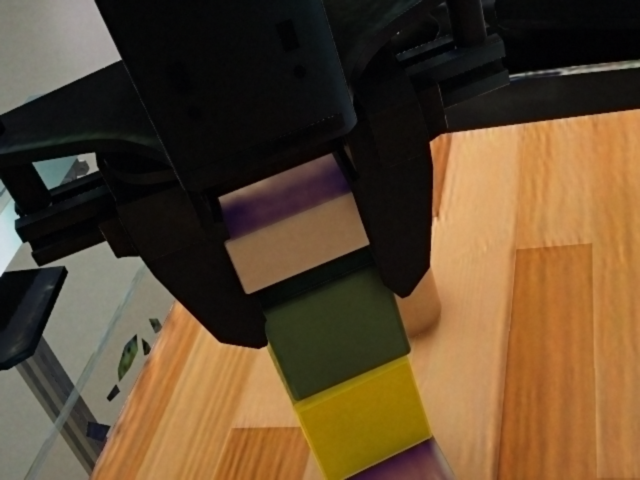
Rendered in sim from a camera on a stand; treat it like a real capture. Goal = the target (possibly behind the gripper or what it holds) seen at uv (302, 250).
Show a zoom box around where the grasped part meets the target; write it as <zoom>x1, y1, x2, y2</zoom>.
<zoom>170, 110, 490, 430</zoom>
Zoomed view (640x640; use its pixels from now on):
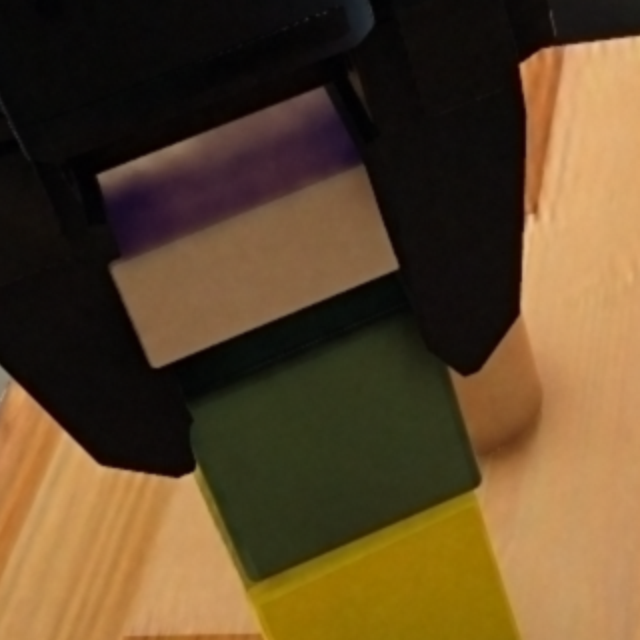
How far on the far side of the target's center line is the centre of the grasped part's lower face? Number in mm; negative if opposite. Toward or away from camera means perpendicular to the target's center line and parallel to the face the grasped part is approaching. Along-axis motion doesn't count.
-4.7
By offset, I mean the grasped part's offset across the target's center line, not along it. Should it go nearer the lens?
No
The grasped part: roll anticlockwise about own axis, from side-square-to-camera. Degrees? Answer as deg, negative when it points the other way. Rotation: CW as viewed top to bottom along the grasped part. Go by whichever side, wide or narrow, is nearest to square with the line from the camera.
+2.3
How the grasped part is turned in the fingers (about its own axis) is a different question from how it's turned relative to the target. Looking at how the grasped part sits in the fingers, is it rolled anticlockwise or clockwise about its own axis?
anticlockwise
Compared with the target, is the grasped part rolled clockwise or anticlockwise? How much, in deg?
clockwise, 1.1°
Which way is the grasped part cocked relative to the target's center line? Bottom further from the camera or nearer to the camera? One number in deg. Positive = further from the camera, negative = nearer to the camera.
+1.4
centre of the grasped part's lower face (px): (254, 243)
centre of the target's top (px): (265, 281)
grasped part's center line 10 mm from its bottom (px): (226, 171)
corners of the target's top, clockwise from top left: (116, 265), (348, 169), (429, 297), (170, 407)
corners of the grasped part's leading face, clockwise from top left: (102, 225), (342, 127), (424, 264), (154, 375)
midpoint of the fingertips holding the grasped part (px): (300, 362)
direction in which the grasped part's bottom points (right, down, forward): [0.28, 0.75, 0.59]
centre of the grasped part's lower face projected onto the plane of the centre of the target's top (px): (276, 302)
